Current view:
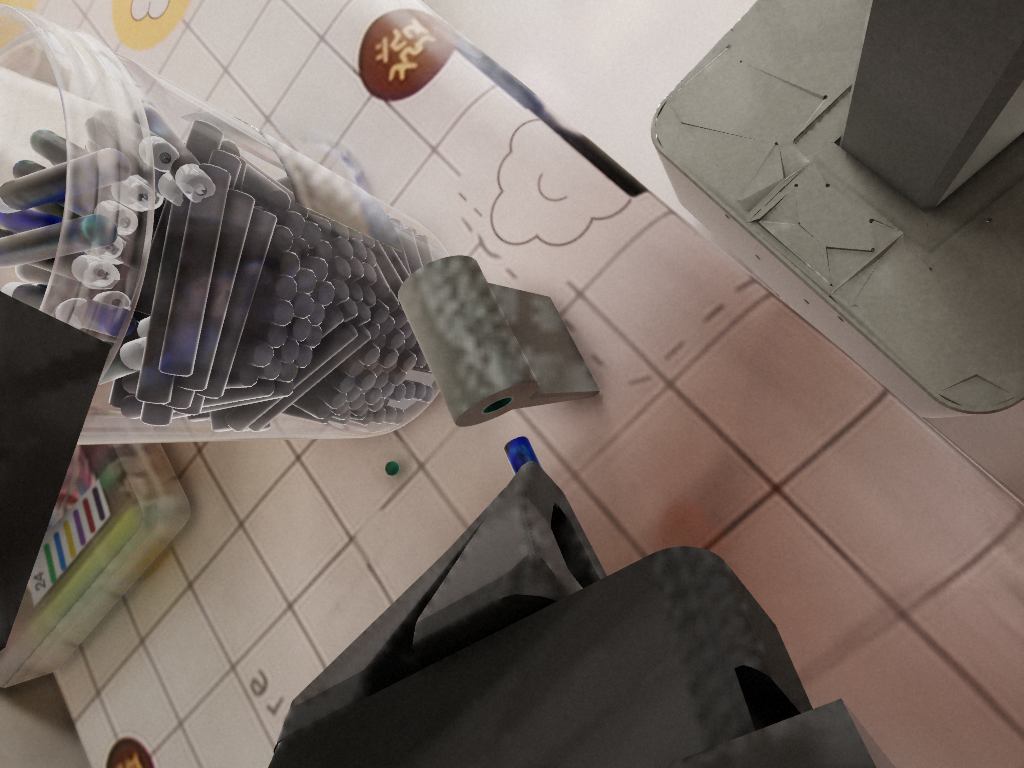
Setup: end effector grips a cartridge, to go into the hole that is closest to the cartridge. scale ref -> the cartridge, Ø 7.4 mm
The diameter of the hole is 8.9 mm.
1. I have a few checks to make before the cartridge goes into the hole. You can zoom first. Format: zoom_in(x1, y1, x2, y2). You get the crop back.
zoom_in(460, 390, 580, 510)
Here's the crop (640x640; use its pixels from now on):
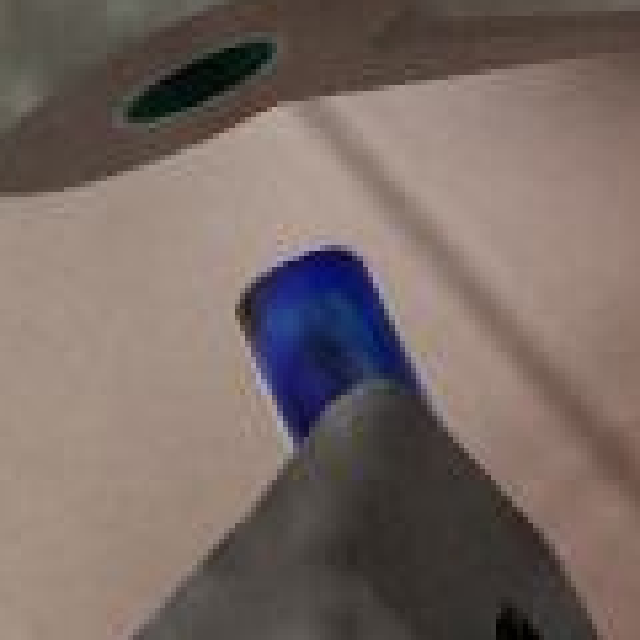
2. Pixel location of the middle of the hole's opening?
[200, 81]
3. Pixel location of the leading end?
[292, 277]
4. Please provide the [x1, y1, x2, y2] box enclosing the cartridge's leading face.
[227, 240, 357, 314]
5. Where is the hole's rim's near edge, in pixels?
[191, 62]
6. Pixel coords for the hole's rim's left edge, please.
[124, 118]
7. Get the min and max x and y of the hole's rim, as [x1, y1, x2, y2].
[124, 40, 276, 122]
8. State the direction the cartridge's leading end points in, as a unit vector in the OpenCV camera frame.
[-0.40, -0.82, 0.41]
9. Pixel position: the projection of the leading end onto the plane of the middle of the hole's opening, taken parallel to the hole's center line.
[195, 74]
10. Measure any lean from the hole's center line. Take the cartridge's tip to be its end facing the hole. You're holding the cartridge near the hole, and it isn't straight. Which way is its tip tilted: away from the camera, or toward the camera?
away
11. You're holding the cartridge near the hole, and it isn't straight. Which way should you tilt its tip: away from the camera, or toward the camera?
toward
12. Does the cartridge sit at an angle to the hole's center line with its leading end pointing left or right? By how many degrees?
Right, 1 degree
